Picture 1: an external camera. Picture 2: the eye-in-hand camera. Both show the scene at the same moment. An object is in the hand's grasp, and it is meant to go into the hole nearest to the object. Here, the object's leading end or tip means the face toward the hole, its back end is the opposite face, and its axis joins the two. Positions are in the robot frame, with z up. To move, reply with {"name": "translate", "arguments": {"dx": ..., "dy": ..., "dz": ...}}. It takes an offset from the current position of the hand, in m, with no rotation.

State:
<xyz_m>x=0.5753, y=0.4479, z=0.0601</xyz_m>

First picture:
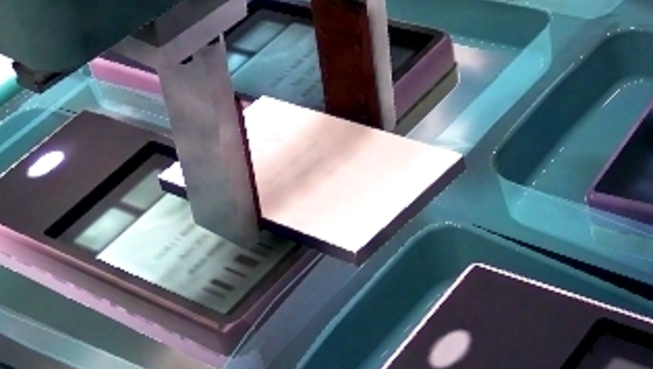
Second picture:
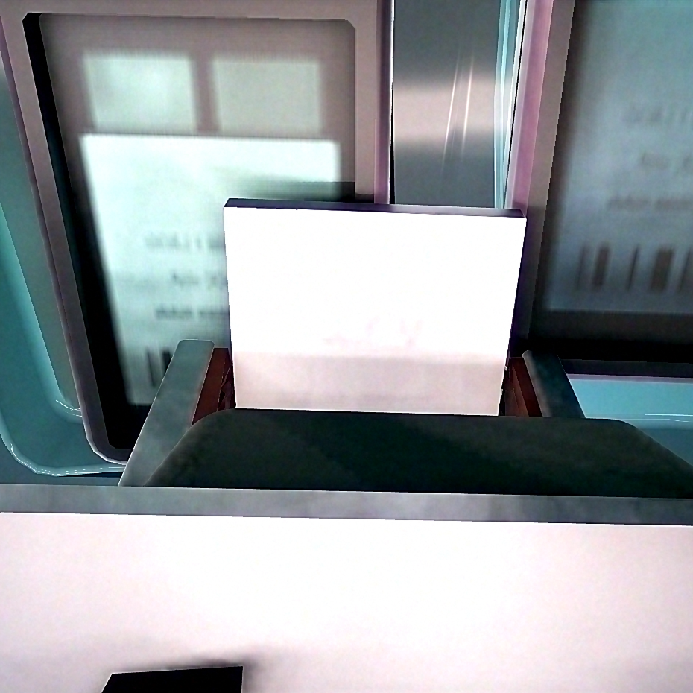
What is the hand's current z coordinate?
0.0601
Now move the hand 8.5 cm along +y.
{"name": "translate", "arguments": {"dx": 0.0000, "dy": 0.0850, "dz": 0.0000}}
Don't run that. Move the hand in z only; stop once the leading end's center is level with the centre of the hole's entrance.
{"name": "translate", "arguments": {"dx": 0.0000, "dy": 0.0000, "dz": -0.0022}}
